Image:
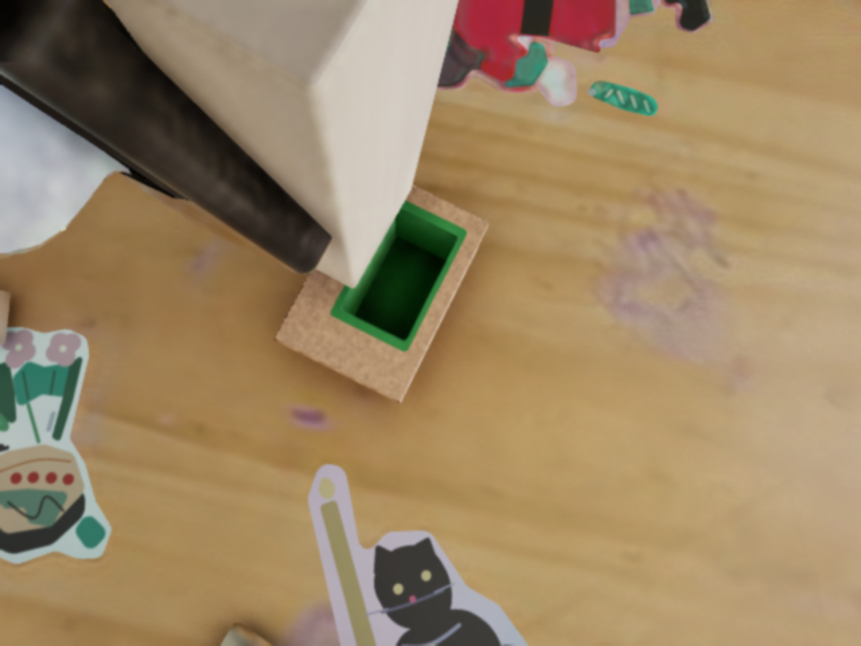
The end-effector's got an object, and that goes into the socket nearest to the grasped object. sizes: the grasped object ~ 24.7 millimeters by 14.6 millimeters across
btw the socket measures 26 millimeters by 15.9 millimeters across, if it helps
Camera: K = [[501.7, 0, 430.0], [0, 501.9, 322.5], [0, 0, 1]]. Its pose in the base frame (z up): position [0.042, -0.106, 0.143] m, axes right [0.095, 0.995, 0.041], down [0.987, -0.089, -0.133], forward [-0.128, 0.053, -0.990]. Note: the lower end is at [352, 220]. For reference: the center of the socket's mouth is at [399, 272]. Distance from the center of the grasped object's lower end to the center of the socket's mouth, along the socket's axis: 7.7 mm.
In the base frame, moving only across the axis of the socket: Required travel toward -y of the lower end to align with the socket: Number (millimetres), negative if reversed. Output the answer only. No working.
-8.7

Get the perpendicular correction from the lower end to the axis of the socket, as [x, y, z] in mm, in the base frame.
[9.6, 8.7, 0.0]

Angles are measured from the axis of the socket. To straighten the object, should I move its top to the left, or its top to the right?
Top to the left

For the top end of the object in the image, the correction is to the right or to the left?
left

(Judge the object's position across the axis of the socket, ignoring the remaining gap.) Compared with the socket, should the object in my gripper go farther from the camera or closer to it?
It should go closer to the camera.

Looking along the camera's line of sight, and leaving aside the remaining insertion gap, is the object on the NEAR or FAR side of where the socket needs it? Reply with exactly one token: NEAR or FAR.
FAR

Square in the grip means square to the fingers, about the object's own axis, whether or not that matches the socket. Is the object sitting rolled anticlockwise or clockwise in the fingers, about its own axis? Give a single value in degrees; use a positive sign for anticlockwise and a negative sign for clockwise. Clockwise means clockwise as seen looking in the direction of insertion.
-1

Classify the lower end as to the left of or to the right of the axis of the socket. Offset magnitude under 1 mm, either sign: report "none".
Left

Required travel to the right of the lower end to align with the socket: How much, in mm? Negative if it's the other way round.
7.2

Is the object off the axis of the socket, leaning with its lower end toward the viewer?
No

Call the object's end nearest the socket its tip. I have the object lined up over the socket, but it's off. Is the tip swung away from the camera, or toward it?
Away from the camera.

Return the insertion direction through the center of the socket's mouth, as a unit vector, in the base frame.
[0.00, 0.00, -1.00]

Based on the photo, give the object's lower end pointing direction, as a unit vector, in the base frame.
[-0.07, -0.07, -0.99]

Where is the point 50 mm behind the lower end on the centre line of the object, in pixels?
[336, 90]

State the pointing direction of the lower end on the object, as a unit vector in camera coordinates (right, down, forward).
[-0.12, 0.07, 0.99]

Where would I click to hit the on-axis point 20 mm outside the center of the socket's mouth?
[397, 245]

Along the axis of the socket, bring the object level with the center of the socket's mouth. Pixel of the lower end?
[356, 232]

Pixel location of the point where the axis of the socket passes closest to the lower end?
[398, 263]

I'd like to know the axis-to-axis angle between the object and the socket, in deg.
6°
